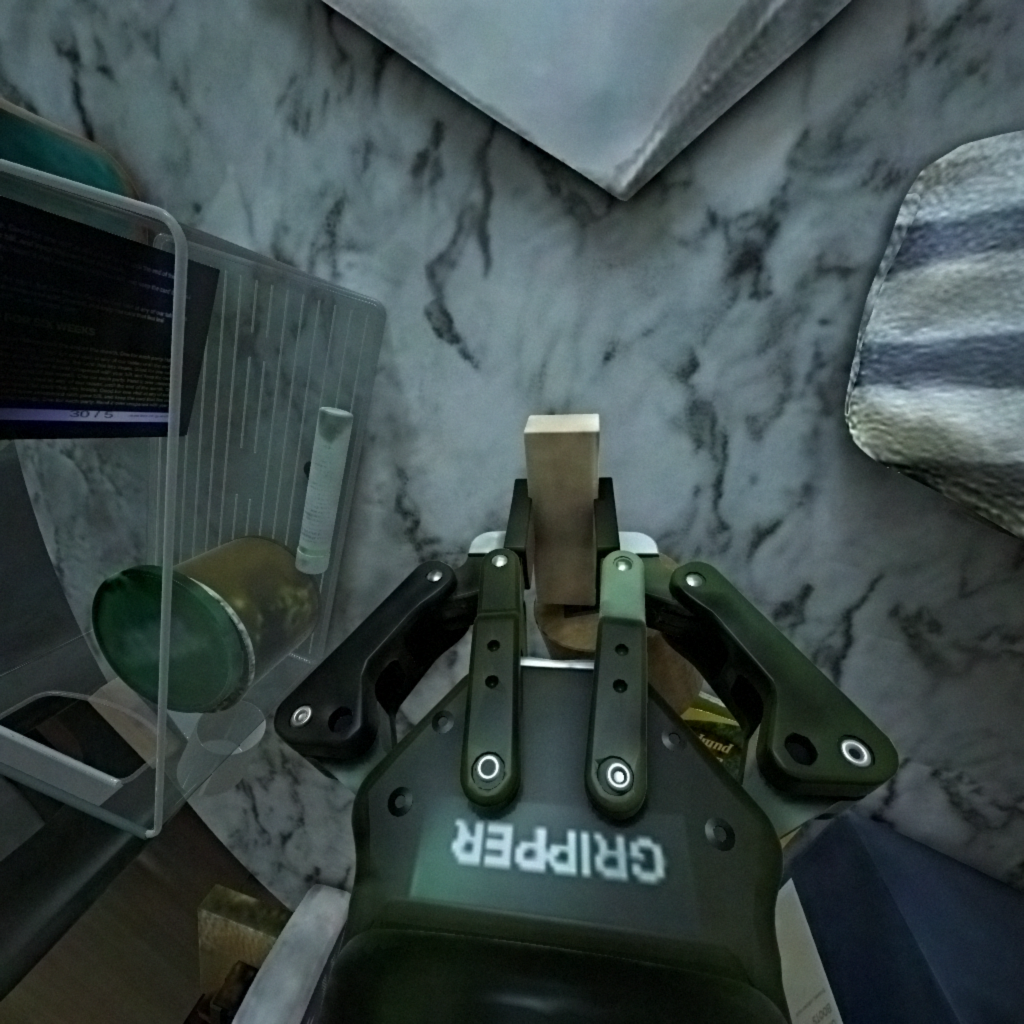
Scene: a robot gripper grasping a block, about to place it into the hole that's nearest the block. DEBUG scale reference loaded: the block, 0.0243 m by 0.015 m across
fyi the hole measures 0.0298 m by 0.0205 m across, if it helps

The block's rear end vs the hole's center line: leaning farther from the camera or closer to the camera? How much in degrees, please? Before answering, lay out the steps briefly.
If it were straight, the block would be seen about 52° from end-on
It's seen about 47° from end-on
Its rear end leans 52 - 47 = 5° closer to the camera, so its leading end points farther from the camera
Answer: 5° closer
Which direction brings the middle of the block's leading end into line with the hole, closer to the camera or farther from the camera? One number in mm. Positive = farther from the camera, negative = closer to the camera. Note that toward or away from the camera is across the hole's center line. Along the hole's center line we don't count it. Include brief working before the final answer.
Leading end at (566, 592), hole at (606, 591)
Gap along the axis ≈ 5.8 mm
Pushed straight in, it lands at (570, 602)
Its miss has a component of 0.4 px closer to the camera
Scale that way ≈ 1.51 px/mm
Offset = 0.4 / 1.51 = 0.3 mm
Answer: 0.3
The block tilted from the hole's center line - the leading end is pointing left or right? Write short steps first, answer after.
Leading end at (566, 592)
50 mm back along its center line: (564, 491)
If it were straight, that would be at (530, 492)
The difference has a component of 32.2 px right
At about 2.7 px/mm, that's 32.2 / 2.7 = 11.9 mm
Its rear end leans asin(11.9 / 50) = 14° that way, so its leading end points left
Answer: Left
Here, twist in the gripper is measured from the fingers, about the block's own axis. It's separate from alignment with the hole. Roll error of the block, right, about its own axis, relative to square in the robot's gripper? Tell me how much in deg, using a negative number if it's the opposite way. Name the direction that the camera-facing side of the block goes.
-2
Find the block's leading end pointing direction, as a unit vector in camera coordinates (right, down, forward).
[0.08, 0.84, 0.54]
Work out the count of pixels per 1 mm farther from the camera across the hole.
1.5
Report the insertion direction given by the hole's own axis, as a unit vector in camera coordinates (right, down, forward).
[0.33, 0.84, 0.44]
